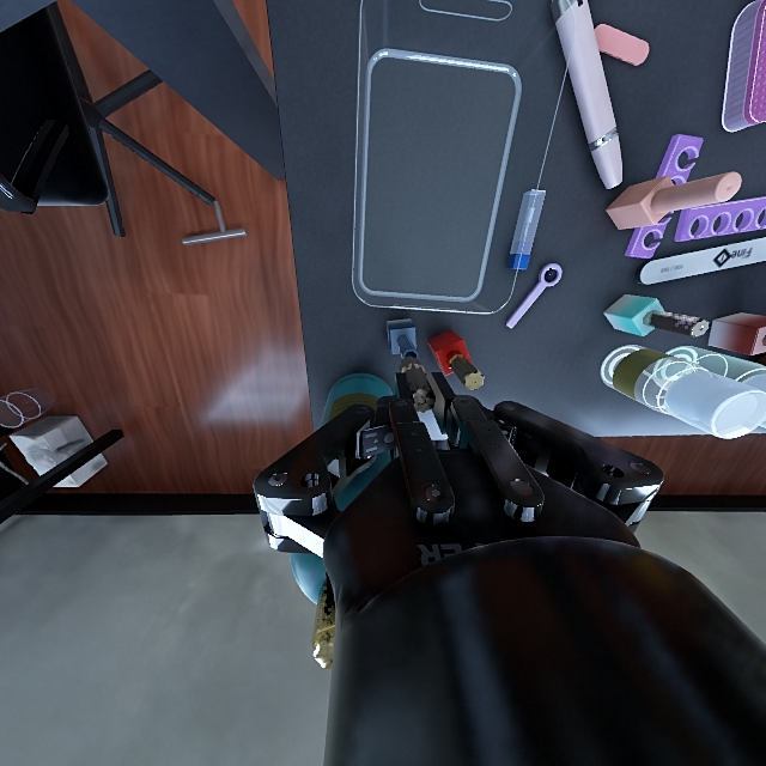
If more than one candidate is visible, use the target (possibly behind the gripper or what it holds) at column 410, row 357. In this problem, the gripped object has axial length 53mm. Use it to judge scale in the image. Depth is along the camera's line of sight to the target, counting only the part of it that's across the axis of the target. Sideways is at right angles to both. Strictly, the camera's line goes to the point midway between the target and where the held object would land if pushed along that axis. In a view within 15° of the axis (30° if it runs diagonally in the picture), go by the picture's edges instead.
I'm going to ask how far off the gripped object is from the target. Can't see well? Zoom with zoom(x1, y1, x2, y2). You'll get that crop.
zoom(350, 290, 470, 410)
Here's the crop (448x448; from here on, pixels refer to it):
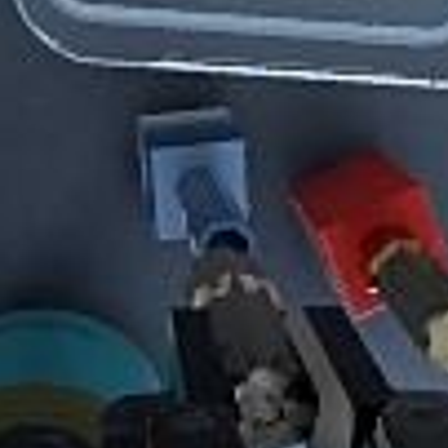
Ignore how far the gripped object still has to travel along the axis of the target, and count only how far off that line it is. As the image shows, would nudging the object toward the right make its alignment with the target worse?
No
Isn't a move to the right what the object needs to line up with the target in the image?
Yes
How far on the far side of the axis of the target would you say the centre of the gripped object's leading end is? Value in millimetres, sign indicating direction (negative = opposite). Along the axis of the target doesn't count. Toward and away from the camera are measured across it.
+1
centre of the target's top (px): [225, 250]
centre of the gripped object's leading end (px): [224, 286]
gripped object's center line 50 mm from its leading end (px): [267, 404]
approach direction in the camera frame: [-0.04, -0.40, 0.92]
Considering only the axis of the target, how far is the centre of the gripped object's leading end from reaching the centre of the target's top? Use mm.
Unclear from this far: roughly 0 to 22 mm. A closer look would settle it.
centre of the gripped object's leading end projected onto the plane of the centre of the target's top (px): [214, 261]
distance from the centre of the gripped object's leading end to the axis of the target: 3 mm
